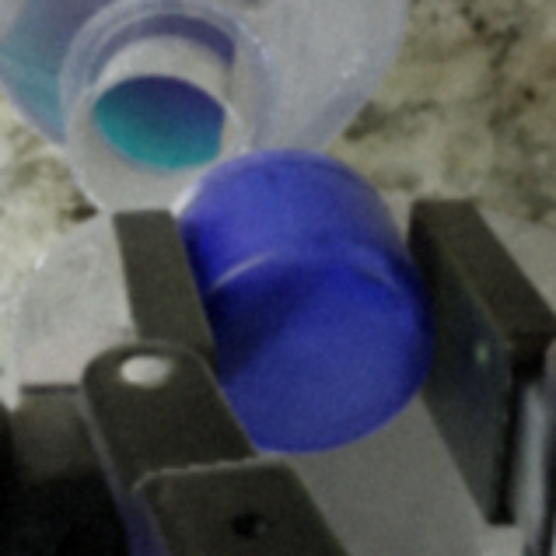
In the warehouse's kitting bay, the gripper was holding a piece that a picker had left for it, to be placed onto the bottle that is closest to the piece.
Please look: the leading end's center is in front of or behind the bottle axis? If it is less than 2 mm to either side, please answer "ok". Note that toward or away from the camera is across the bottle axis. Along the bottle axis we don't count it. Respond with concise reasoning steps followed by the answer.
Leading end at [273, 257], bottle at [156, 149]
Gap along the axis ≈ 14.6 mm
Pushed straight on, it lands at [276, 206]
Its miss has a component of 37.7 px away from the viewer
Scale that way ≈ 6.67 px/mm
Offset = 37.7 / 6.67 = 5.7 mm
Answer: behind
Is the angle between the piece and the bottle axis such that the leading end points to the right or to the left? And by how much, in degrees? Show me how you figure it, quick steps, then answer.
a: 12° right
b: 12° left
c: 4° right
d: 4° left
Leading end at [273, 257]
20 mm back along its center line: [303, 343]
If it were straight, that would be at [267, 339]
The difference has a component of 36.3 px to the right
At about 8.91 px/mm, that's 36.3 / 8.91 = 4.1 mm
Its back end leans asin(4.1 / 20) = 12° that way, so its leading end points to the left
Answer: b
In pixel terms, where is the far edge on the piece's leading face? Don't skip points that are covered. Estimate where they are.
[254, 358]
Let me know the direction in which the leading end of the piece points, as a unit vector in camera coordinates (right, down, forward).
[-0.02, -0.47, 0.88]
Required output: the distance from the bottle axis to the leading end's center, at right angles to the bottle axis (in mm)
18.1
